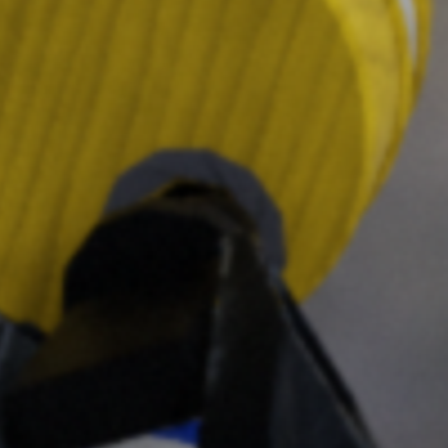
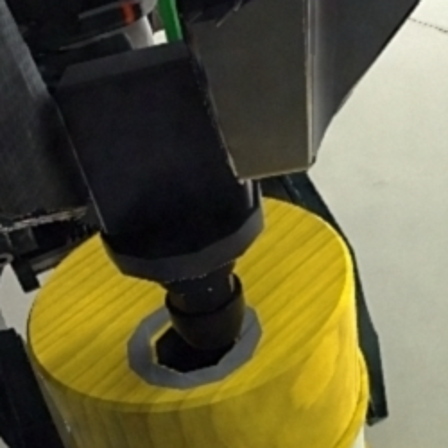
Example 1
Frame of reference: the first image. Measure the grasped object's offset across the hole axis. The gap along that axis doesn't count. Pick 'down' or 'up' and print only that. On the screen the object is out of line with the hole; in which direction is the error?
up
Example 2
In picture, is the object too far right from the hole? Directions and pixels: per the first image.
Yes
